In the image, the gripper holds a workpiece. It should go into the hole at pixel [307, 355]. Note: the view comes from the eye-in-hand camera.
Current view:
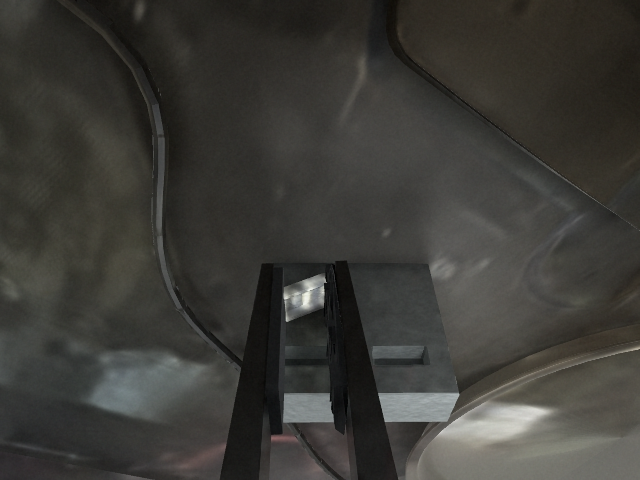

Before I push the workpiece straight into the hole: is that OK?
Not yet. Twist the workpiece 25° clockwise, as seen from its back end. Move the workpiece 11.6 mm toward the viewer. Then slide it straight in.
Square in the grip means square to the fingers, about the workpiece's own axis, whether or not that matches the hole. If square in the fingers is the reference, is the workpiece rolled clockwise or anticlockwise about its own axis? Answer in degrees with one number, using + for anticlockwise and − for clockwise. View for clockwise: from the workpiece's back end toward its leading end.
+23
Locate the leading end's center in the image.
(305, 310)
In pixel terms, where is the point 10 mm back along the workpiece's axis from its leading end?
(305, 290)
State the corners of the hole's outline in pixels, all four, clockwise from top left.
(279, 346), (335, 345), (336, 365), (278, 365)
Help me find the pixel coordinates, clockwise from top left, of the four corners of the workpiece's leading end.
(281, 313), (324, 297), (330, 306), (286, 323)
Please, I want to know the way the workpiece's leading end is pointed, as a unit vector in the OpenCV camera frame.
[0.01, 0.72, 0.69]
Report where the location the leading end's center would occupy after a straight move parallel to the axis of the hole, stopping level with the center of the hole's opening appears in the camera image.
(305, 326)
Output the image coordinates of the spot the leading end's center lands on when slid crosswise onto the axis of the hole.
(307, 339)
